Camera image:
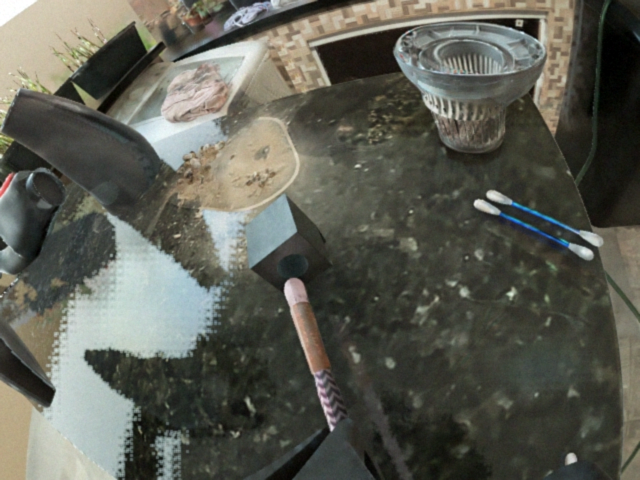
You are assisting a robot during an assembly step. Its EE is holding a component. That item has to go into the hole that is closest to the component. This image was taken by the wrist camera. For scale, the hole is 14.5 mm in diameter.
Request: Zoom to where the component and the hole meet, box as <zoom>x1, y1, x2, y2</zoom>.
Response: <zoom>220, 220, 350, 350</zoom>
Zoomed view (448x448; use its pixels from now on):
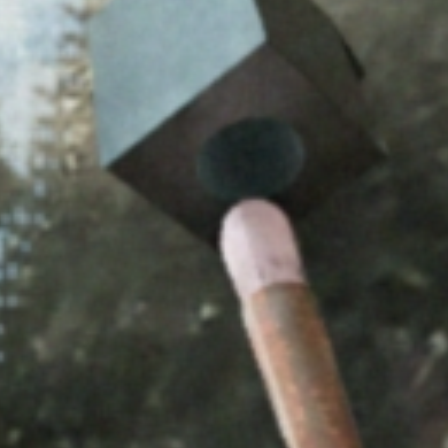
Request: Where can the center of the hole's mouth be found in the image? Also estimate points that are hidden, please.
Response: (250, 161)
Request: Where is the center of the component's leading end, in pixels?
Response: (247, 205)
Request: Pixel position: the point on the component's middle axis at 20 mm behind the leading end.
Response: (287, 330)
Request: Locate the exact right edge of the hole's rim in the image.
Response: (304, 147)
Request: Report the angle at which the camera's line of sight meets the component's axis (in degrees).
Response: 53°
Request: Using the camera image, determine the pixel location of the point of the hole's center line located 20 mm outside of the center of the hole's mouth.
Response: (280, 267)
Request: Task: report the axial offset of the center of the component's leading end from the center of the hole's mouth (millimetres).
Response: 4 mm
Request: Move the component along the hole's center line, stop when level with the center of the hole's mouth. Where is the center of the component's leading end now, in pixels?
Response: (242, 188)
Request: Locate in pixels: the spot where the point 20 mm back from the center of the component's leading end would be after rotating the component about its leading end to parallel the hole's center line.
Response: (276, 316)
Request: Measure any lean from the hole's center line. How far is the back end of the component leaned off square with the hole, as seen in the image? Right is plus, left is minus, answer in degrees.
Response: 2°
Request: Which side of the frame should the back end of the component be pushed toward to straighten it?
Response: Left
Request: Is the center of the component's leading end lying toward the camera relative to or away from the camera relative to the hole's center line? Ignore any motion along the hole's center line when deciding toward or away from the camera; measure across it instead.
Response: Away
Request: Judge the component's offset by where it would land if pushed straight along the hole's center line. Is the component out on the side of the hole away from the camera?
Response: Yes
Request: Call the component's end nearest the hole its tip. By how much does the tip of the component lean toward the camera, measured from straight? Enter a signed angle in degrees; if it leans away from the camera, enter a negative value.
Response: 10°
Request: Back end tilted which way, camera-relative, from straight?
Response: Away from the camera.
